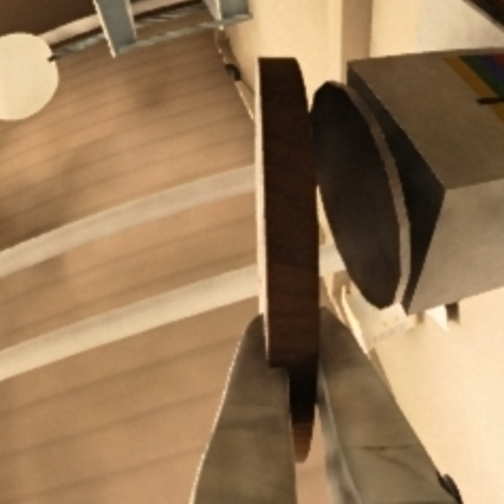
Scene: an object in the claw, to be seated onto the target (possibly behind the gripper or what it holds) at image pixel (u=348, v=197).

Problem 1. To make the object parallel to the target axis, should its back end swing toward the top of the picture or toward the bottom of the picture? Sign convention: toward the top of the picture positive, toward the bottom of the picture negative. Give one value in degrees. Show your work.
Leading end at (292, 260)
10 mm back along its center line: (263, 260)
If it were straight, that would be at (264, 268)
The difference has a component of 7.3 px toward the top of the picture
At about 2.92 px/mm, that's 7.3 / 2.92 = 2.5 mm
Its back end leans asin(2.5 / 10) = 14° that way, so its leading end points toward the bottom of the picture
So: -14

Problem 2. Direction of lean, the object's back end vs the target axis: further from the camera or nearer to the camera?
Further
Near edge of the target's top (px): (389, 179)
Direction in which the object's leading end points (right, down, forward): [1.00, -0.03, 0.04]
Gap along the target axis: 21.8 mm
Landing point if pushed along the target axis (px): (351, 243)
